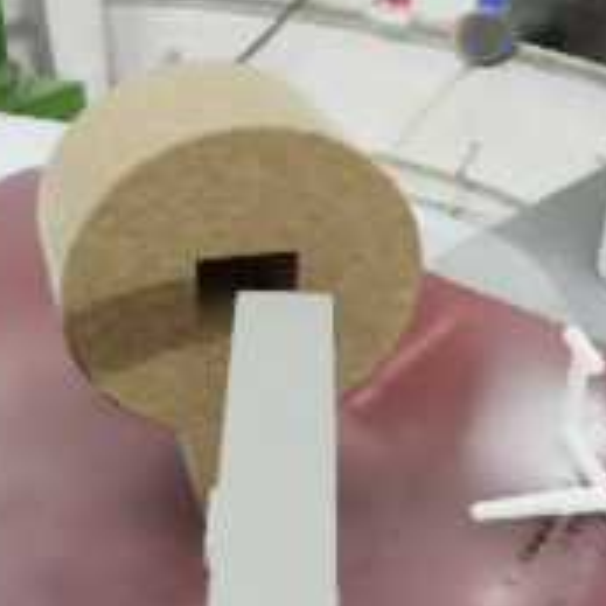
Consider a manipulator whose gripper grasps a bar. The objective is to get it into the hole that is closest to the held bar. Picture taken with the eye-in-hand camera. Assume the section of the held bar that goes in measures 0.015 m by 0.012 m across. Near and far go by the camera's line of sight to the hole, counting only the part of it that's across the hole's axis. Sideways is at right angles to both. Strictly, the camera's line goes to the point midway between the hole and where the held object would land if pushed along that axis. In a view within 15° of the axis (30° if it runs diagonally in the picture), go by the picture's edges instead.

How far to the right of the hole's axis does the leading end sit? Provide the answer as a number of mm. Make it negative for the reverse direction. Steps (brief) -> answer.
Leading end at [283, 320], hole at [247, 290]
Gap along the axis ≈ 13.0 mm
Pushed straight in, it lands at [264, 286]
Its miss has a component of 17.1 px to the right
Scale that way ≈ 5.85 px/mm
Offset = 17.1 / 5.85 = 2.9 mm
So: 2.9
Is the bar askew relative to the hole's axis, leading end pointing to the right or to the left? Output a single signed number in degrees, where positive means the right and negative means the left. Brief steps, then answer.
Leading end at [283, 320]
50 mm back along its center line: [275, 519]
If it were straight, that would be at [380, 500]
The difference has a component of 101.6 px to the left
At about 7.58 px/mm, that's 101.6 / 7.58 = 13.4 mm
Its rear end leans asin(13.4 / 50) = 16° that way, so its leading end points to the right
So: 16
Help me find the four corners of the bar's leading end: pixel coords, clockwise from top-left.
[237, 289], [332, 292], [327, 351], [236, 348]
